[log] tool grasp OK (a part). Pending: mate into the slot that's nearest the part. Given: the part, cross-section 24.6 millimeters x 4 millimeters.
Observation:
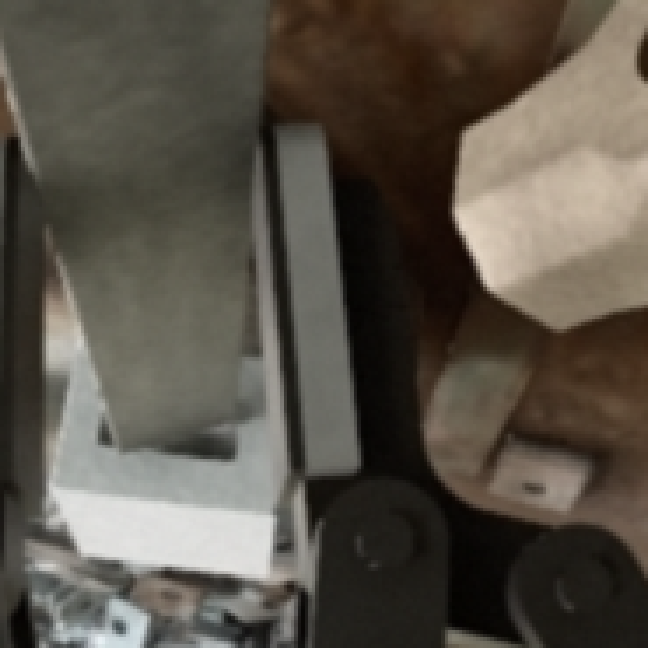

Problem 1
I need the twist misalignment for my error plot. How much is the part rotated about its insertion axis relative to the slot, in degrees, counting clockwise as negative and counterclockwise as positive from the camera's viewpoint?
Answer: 24.4°

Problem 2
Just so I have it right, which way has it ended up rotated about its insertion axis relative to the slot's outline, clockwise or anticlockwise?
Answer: Anticlockwise

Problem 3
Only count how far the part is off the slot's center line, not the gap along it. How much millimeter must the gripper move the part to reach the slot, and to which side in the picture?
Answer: 1.5 mm to the left

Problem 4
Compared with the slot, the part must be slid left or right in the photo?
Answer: Left

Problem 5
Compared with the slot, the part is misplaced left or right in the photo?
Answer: Right

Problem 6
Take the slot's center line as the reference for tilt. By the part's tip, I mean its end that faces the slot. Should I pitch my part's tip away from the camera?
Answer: No.

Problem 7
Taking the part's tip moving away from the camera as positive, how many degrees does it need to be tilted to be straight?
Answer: -6.8°

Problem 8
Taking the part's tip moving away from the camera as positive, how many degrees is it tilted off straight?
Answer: 6.8°

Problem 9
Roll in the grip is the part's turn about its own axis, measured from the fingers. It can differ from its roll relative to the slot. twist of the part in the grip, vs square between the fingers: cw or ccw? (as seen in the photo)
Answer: ccw

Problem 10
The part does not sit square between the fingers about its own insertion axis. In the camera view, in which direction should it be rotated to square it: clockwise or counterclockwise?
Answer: Clockwise
